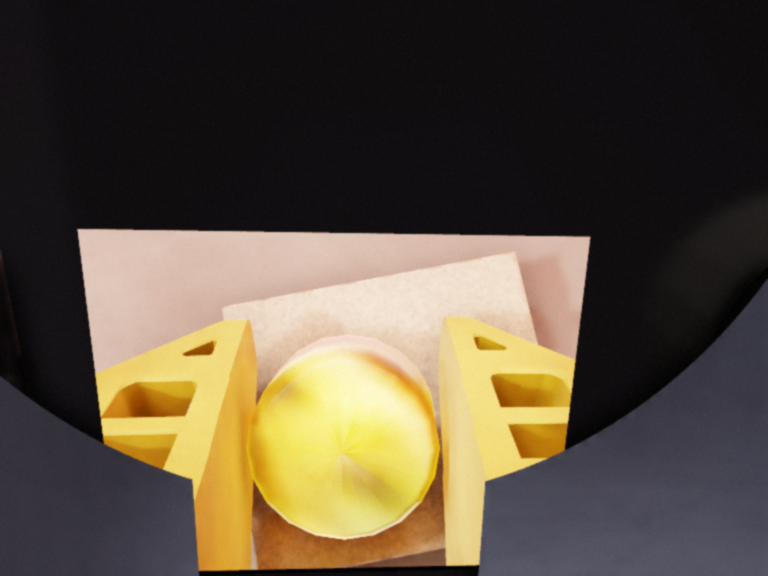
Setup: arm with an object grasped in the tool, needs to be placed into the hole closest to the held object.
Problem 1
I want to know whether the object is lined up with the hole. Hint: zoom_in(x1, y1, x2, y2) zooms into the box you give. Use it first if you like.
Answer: zoom_in(190, 230, 520, 560)
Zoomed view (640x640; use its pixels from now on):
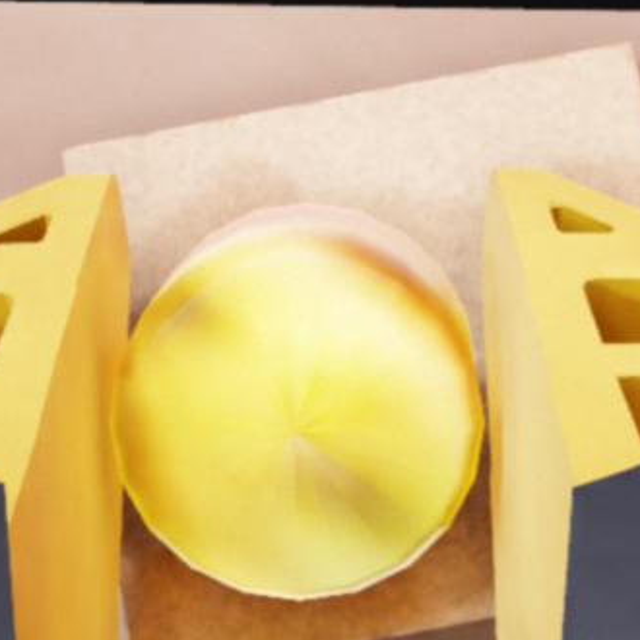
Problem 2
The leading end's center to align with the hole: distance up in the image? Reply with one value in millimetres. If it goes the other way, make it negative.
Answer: 0
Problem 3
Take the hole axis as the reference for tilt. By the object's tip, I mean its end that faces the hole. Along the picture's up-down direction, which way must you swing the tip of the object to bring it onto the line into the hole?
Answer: Downward
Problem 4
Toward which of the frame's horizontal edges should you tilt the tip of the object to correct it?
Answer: Toward the bottom edge
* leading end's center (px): (309, 363)
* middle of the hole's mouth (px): (316, 364)
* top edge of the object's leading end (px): (306, 202)
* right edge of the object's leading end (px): (473, 362)
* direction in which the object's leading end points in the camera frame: [0.02, -0.13, 0.99]
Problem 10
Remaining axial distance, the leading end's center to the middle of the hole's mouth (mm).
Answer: Can't tell exactly from nearly end-on: probably 3 to 17 mm. A side view would settle it.
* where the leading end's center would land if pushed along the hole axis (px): (315, 365)
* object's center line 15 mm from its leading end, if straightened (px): (294, 358)
